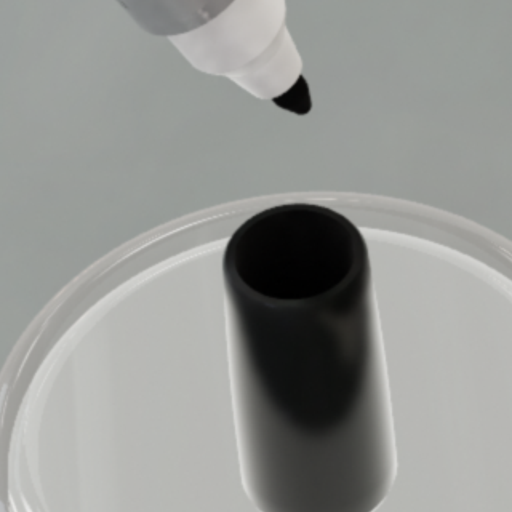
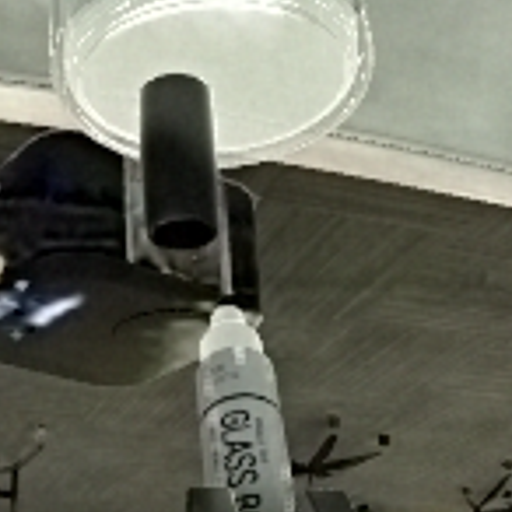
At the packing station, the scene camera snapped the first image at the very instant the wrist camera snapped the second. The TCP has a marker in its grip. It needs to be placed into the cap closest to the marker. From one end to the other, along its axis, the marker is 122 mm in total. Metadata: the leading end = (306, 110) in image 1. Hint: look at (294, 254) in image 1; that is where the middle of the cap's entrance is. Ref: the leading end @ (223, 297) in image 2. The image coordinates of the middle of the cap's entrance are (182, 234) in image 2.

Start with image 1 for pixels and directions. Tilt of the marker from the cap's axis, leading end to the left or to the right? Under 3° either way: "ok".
Right
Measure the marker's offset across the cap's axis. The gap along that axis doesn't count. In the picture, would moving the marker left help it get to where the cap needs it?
Yes
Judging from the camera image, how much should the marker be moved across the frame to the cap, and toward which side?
3.0 mm toward the left
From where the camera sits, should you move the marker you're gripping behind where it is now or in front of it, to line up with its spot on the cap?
In front
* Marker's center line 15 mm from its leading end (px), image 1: (236, 28)
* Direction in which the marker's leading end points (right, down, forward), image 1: [0.47, 0.57, 0.67]
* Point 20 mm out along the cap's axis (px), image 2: (186, 318)
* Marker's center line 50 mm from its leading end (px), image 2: (247, 474)
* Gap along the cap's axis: 13.9 mm
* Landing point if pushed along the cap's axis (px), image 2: (220, 240)
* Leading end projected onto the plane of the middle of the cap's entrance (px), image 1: (315, 196)
